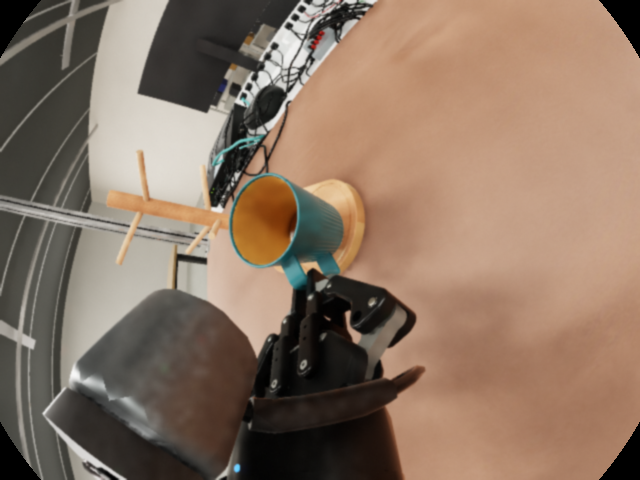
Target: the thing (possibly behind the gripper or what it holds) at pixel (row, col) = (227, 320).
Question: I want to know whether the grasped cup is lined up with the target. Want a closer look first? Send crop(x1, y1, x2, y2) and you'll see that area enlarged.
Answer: crop(170, 130, 470, 430)
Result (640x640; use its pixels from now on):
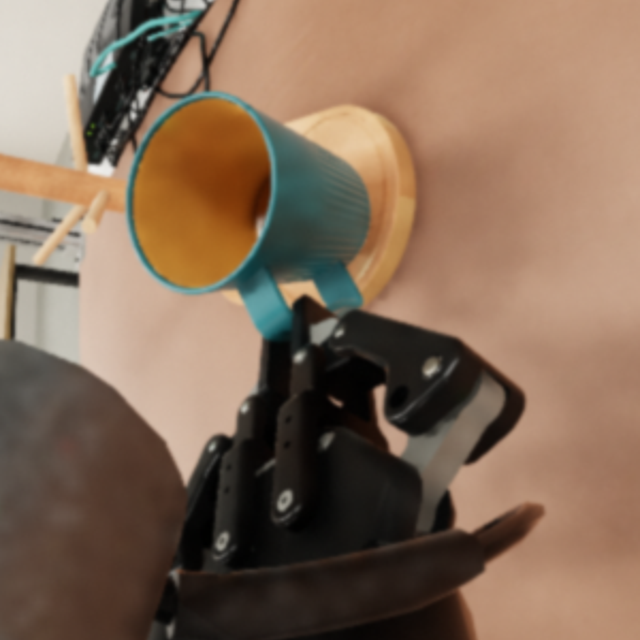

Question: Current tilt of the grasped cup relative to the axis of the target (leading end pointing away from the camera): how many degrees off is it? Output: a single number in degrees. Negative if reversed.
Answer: 24

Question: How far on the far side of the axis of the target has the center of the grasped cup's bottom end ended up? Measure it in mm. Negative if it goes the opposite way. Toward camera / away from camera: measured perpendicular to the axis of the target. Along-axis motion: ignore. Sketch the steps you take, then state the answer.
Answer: Leading end at (314, 216), target at (321, 208)
Gap along the axis ≈ 26.0 mm
Pushed straight on, it lands at (350, 224)
Its miss has a component of 31.7 px closer to the camera
Scale that way ≈ 1.03 px/mm
Offset = 31.7 / 1.03 = 30.8 mm
Answer: -30.8
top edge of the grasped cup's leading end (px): (328, 155)
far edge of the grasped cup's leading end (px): (264, 204)
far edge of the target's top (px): (272, 197)
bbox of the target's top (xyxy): [268, 114, 392, 306]
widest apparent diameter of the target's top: 196 px
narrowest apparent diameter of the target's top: 117 px
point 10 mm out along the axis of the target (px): (308, 205)
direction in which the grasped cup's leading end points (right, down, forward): [0.49, 0.07, 0.87]
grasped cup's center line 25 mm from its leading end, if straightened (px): (275, 207)
